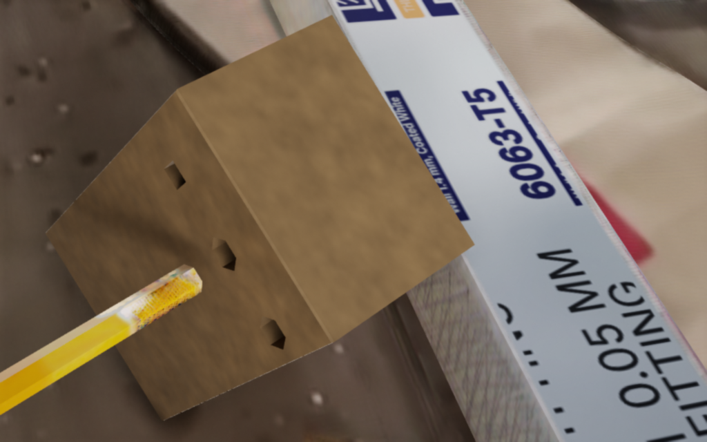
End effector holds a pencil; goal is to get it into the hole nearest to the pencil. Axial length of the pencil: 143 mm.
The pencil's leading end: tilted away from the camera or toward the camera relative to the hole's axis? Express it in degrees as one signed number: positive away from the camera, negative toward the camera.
-1
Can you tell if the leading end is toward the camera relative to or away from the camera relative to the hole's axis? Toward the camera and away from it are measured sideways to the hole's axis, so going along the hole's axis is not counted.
Away
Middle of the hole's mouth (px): (223, 254)
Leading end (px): (192, 278)
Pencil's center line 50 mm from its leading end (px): (20, 381)
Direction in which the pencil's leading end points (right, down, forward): [0.71, -0.44, 0.55]
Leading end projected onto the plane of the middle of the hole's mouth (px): (219, 262)
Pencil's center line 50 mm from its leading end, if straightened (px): (21, 380)
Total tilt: 1°
